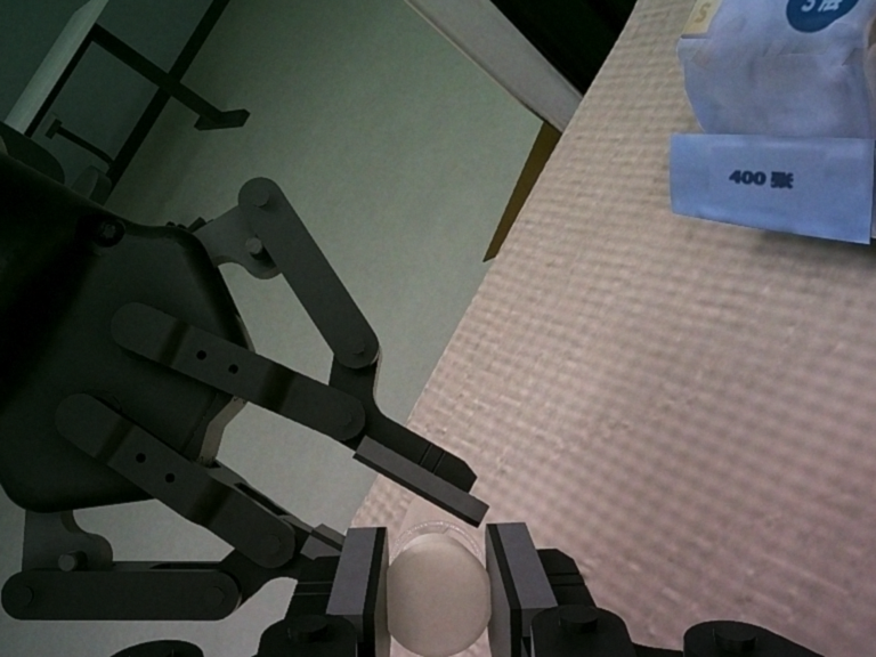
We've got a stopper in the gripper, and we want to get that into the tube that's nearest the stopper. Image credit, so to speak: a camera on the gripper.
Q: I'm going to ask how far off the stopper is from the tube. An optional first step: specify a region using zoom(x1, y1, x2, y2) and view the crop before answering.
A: zoom(370, 480, 510, 620)
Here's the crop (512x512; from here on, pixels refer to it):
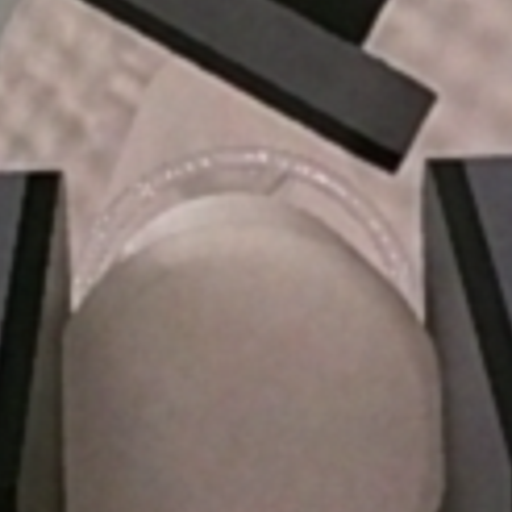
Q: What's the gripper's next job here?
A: It's lined up and straight, so push it straight in.
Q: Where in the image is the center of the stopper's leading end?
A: (236, 342)
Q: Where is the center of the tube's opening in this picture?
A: (242, 329)
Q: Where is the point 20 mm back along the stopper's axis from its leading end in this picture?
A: (241, 401)
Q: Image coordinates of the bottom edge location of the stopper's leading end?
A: (236, 496)
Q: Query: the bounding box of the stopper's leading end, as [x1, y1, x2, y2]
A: [87, 190, 385, 495]
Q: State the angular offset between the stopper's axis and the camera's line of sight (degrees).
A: 8°
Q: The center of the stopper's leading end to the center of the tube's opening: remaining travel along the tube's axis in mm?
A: Can't tell exactly from nearly end-on: roughly 0 to 19 mm. A look from the side would settle it.
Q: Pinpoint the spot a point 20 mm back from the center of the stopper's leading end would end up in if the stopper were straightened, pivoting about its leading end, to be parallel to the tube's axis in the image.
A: (239, 392)
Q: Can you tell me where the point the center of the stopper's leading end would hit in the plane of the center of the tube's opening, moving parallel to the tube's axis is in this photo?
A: (236, 329)
